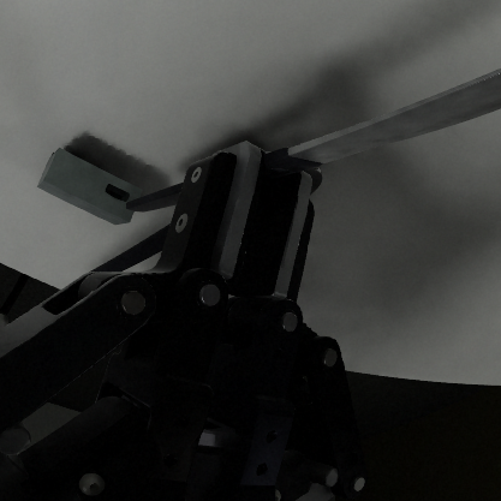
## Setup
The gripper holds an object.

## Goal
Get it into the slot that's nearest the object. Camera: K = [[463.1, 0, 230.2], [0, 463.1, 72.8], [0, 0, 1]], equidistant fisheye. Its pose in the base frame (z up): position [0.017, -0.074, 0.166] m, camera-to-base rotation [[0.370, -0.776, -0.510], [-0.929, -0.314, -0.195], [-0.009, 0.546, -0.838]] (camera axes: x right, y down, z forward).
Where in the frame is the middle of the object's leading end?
(134, 207)
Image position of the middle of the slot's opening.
(117, 193)
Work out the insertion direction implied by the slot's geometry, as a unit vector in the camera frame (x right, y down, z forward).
[-0.50, 0.34, 0.80]
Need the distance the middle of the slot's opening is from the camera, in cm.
22.3 cm
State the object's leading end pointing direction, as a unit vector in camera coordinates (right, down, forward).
[-0.57, 0.35, 0.75]
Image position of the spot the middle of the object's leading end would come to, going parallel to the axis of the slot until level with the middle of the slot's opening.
(128, 209)
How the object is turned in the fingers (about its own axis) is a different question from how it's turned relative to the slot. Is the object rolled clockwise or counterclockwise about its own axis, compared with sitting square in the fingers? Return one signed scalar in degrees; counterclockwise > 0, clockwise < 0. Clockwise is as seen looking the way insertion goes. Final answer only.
15.6
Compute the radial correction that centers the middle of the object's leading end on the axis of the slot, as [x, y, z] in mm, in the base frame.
[4.1, 7.3, -4.2]
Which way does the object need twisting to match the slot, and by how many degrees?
Clockwise, 16.3°
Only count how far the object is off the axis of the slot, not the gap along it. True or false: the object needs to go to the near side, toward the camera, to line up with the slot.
True
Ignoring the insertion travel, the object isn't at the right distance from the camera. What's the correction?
Bring it closer to the camera.
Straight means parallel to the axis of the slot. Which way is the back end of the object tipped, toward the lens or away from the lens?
Away from the lens
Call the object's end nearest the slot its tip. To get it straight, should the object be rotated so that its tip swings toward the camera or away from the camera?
Away from the camera
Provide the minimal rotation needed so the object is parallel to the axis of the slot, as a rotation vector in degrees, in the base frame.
[-2, -3, 3]
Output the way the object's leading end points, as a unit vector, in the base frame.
[-0.86, 0.27, -0.43]
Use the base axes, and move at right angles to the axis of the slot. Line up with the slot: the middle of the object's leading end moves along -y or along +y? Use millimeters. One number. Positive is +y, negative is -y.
7.3
